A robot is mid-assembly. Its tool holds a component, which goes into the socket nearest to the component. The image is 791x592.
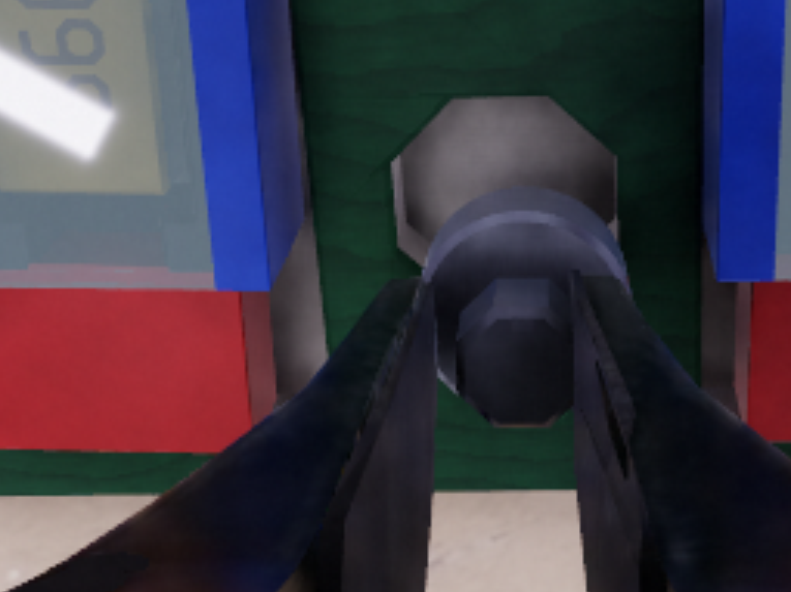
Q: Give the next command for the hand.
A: Swing the component's rear end 7 degrees further from the camera, pivoting on its leading end. Shift the component 0.0036 m to the left and 0.0081 m nearer to the camera. Then push it straight in.
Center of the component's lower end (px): (525, 282)
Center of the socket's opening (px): (504, 205)
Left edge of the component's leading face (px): (423, 272)
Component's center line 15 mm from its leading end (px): (523, 326)
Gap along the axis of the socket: 0.0050 m
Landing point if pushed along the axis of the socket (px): (526, 264)
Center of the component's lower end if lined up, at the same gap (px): (502, 221)
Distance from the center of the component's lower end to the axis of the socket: 0.0089 m
